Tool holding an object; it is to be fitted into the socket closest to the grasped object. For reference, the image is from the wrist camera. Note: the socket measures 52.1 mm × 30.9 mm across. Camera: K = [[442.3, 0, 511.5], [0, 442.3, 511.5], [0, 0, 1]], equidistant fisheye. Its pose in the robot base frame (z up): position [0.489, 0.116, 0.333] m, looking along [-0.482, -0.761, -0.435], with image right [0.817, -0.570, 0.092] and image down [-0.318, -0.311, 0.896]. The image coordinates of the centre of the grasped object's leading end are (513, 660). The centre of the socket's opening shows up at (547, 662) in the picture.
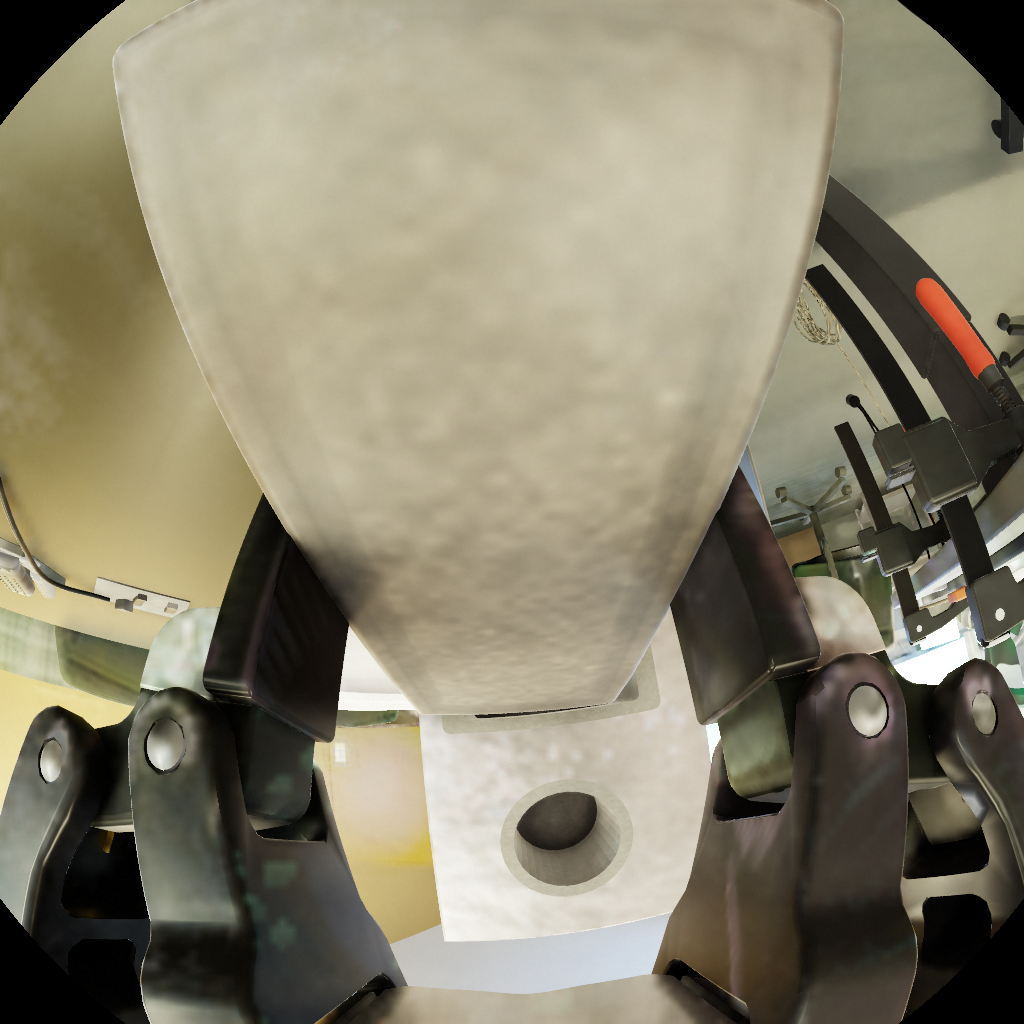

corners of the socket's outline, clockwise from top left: (456, 620), (624, 602), (639, 700), (464, 721)
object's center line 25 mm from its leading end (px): (510, 617)
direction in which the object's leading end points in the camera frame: [0.03, 0.65, 0.76]
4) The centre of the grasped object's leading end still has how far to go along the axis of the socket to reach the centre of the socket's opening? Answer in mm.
Hard to tell when looking along the axis: probably 10 to 24 mm. A side view would settle it.
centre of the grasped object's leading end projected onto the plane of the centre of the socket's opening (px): (513, 666)
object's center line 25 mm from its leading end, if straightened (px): (513, 647)
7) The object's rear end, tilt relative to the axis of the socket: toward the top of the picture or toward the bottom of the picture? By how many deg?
up, 15°
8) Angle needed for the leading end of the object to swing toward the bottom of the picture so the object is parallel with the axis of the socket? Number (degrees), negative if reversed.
-15
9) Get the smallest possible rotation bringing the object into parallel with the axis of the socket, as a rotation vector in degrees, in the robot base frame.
[12, -9, 0]
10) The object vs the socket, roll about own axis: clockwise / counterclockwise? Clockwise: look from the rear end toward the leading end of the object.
clockwise
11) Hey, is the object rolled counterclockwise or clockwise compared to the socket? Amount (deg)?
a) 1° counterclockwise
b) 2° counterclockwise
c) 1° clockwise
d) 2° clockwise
d
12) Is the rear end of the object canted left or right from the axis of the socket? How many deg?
left, 2°
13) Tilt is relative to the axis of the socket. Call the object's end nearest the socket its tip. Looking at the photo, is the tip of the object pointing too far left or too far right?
It's pointing too far right.
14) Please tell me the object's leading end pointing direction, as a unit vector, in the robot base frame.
[-0.55, -0.79, 0.26]
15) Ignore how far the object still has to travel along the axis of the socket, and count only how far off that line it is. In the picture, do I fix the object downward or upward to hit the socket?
Fix it upward in the picture.
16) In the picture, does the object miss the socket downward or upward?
It misses downward in the picture.
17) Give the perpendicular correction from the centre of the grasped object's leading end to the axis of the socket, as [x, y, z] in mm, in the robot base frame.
[8.5, -5.9, -0.3]
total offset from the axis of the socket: 10.4 mm
